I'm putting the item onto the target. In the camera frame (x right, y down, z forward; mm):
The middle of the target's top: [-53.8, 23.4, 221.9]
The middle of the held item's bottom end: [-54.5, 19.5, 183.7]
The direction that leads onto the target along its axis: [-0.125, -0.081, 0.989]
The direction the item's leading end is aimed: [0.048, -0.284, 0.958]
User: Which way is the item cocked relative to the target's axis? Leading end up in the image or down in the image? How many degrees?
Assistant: 11.8° up
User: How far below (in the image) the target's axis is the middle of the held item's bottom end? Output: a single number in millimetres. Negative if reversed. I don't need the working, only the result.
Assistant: -7.0
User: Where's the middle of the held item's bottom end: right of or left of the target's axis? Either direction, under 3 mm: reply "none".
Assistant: Left
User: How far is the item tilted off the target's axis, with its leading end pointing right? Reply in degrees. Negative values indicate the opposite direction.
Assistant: 9.8
